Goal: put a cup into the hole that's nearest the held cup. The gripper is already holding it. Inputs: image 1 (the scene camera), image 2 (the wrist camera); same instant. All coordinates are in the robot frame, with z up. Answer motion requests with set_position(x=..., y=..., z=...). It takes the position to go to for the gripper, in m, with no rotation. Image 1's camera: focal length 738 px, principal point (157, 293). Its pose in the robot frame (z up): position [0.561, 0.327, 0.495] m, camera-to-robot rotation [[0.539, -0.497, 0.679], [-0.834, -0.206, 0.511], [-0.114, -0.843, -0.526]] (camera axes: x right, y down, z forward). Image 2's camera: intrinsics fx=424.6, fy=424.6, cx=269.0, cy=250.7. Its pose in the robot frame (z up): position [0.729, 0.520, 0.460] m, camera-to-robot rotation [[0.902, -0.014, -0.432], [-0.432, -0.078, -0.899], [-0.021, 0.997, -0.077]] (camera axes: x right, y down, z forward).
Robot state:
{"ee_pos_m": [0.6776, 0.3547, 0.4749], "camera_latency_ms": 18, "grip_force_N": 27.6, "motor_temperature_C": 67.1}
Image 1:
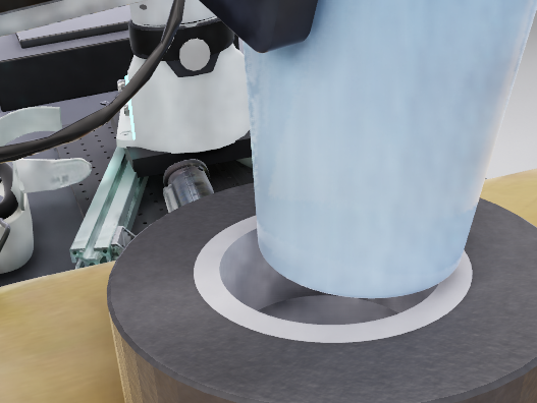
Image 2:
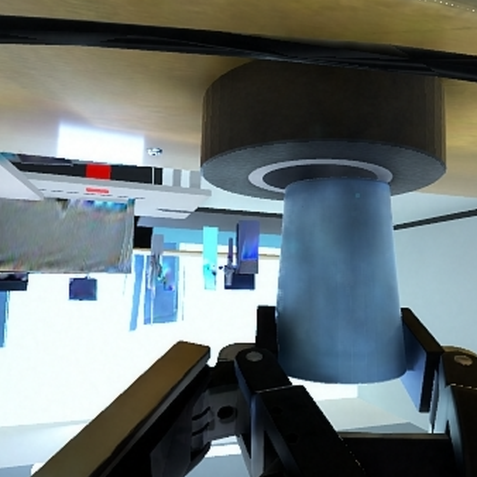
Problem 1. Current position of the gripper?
[0.6776, 0.3547, 0.4749]
